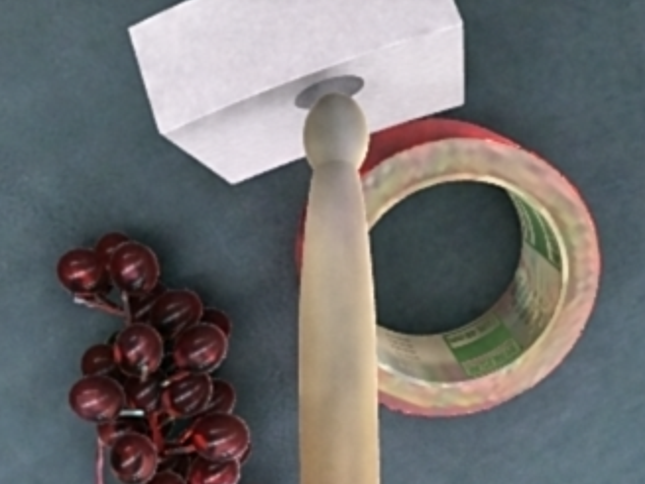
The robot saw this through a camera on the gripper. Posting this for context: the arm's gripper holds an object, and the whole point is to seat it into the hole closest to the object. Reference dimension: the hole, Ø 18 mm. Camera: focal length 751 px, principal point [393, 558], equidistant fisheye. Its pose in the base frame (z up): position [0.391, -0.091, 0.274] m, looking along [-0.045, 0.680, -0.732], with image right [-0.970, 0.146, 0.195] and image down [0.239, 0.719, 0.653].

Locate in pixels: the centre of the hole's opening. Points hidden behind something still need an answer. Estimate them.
[329, 92]

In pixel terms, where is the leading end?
[335, 95]

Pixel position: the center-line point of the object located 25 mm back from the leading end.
[335, 186]

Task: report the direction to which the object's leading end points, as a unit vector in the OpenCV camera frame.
[-0.02, -1.00, -0.03]

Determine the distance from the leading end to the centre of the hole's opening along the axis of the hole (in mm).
5.4 mm

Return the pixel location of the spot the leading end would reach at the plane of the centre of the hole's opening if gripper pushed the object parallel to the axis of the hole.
[329, 76]

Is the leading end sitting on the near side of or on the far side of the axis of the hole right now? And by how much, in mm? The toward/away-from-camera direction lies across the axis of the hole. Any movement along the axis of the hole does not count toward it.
near side, 9.9 mm

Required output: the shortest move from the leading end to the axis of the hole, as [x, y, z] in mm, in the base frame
[-0.2, 5.0, -8.6]

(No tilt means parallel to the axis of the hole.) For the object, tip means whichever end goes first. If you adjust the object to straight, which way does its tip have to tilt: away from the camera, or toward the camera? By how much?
Toward the camera, 13 degrees

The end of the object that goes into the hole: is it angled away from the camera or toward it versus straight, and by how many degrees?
Away from the camera, 13°

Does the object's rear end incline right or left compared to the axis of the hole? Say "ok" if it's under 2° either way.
left

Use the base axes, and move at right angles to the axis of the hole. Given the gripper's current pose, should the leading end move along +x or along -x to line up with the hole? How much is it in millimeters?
-x, 0.2 mm

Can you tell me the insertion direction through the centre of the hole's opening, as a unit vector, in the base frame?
[0.09, -0.86, -0.50]
